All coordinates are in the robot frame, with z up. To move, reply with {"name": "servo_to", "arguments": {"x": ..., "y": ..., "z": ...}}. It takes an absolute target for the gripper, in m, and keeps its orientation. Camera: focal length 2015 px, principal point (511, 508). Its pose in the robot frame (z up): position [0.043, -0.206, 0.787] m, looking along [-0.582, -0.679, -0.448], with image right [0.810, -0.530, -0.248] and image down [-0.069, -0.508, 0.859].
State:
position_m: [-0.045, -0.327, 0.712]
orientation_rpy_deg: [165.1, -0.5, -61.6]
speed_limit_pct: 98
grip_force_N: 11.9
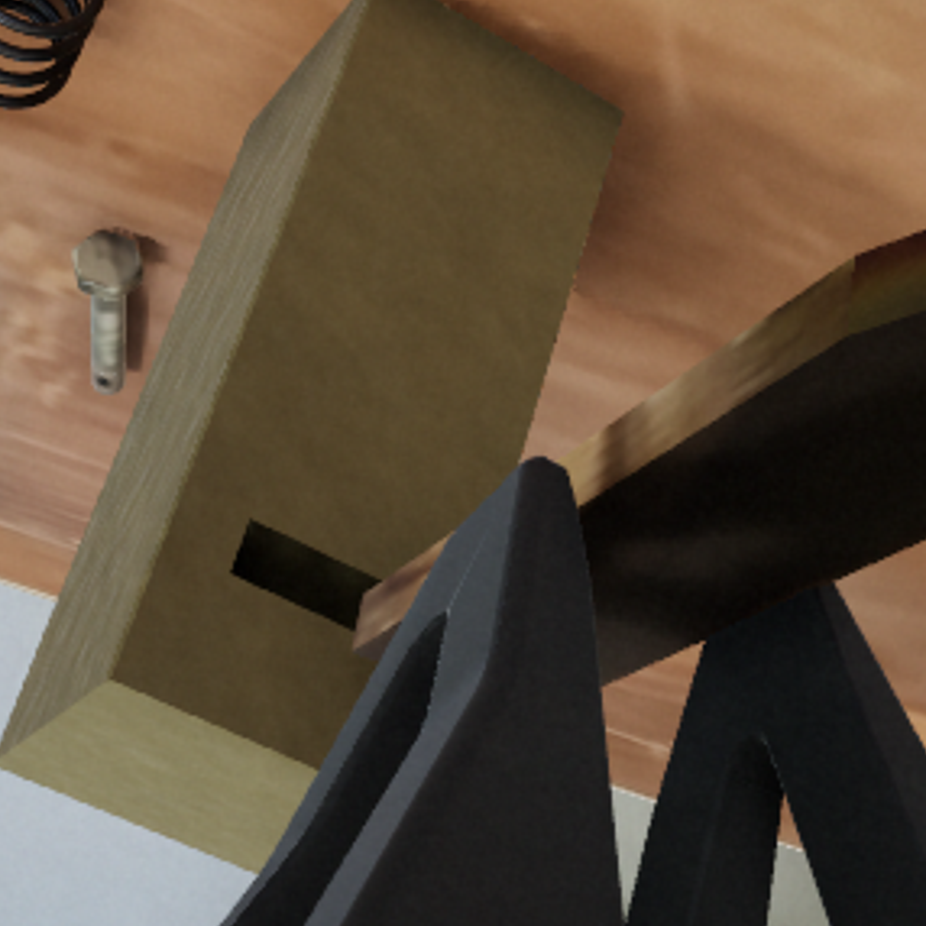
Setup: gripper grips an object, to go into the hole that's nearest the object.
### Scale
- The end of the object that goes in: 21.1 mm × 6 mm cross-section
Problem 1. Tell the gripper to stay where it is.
{"name": "servo_to", "arguments": {"x": -0.045, "y": -0.327, "z": 0.712}}
